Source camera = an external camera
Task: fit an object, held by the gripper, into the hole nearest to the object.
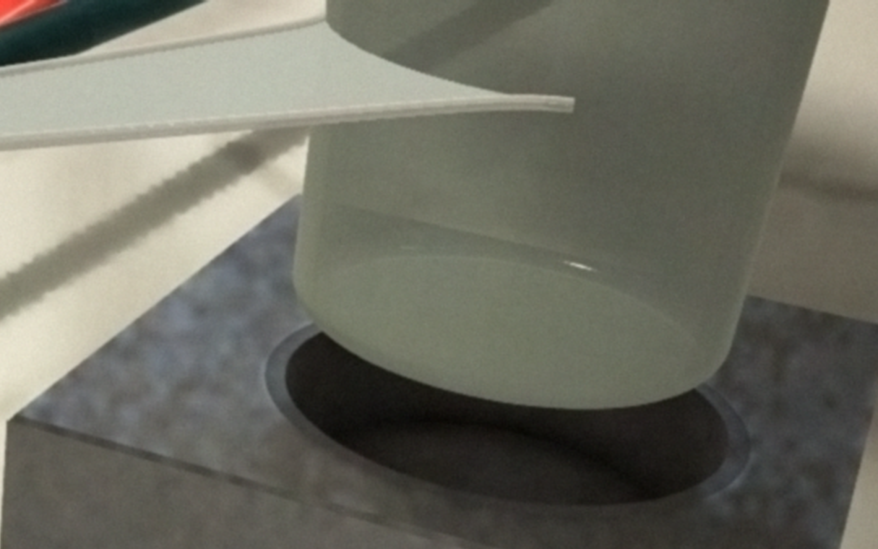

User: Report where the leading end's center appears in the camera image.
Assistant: (504, 325)

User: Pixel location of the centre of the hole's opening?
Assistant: (504, 399)

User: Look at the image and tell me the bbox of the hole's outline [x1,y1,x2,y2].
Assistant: [286, 313, 729, 505]

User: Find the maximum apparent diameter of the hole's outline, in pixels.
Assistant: 449 px

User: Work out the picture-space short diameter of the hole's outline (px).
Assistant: 178 px

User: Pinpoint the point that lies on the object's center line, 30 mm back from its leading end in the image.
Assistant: (562, 39)

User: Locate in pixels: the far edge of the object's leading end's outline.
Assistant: (518, 256)

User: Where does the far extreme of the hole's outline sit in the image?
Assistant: (519, 320)

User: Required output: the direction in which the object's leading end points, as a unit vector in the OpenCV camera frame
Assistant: [-0.10, 0.87, 0.47]

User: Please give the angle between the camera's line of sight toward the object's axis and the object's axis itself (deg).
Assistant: 69°

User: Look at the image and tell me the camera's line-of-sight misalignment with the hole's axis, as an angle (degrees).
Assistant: 67°

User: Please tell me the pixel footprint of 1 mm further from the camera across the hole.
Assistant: 3.8

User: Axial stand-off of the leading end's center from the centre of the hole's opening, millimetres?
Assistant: 7.6 mm

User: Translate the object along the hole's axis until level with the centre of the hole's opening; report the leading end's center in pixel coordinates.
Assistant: (491, 391)

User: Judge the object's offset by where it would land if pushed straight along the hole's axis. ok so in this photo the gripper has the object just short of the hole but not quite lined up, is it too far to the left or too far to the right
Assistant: too far to the left

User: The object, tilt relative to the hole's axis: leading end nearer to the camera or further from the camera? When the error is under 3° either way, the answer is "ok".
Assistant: ok

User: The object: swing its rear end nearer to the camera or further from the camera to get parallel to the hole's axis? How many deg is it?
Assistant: 0°

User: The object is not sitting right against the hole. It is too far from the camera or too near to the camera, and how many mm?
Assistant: Too far from the camera, by 1.6 mm.

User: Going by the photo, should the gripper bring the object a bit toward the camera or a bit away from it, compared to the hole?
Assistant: A bit toward the camera, 1.6 mm.
